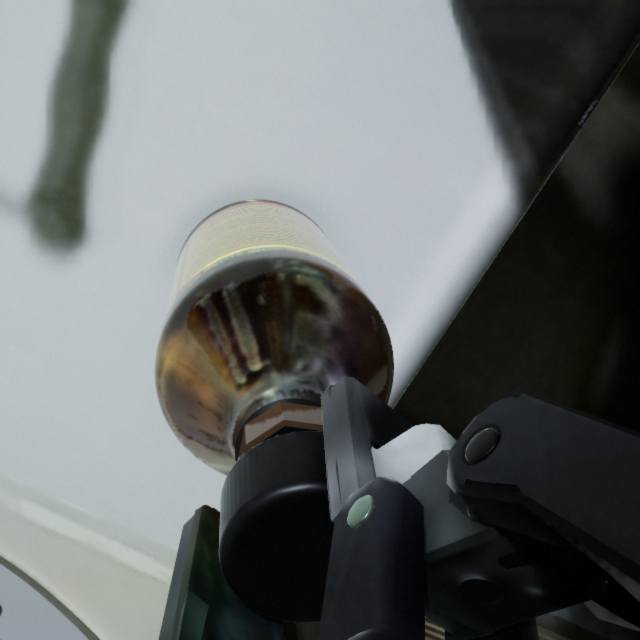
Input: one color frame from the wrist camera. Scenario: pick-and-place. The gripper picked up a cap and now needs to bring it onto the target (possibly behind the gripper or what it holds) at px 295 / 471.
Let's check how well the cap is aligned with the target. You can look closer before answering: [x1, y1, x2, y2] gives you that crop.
[110, 270, 480, 640]
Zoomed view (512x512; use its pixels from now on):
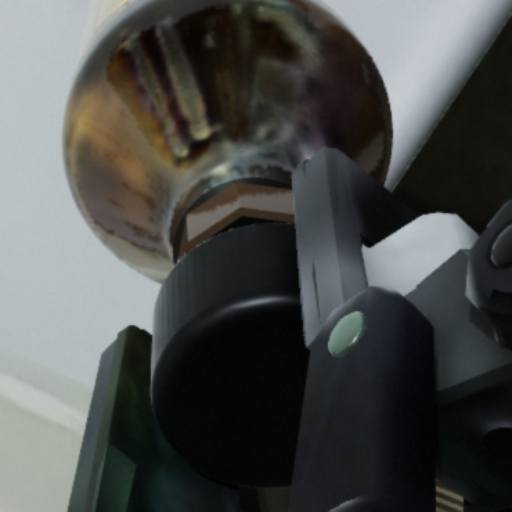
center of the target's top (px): (256, 279)
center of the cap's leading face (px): (270, 319)
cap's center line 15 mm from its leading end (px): (276, 399)
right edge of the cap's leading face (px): (385, 300)
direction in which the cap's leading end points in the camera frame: [-0.07, -0.42, 0.90]
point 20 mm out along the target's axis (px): (270, 348)
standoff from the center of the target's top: 25.1 mm
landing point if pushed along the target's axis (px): (252, 235)
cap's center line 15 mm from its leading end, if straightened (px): (283, 384)
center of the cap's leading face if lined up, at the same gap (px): (274, 369)
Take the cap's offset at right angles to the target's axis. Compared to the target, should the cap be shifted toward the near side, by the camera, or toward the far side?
Toward the far side, 7.6 mm.
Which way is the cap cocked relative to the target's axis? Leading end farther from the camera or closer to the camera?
closer
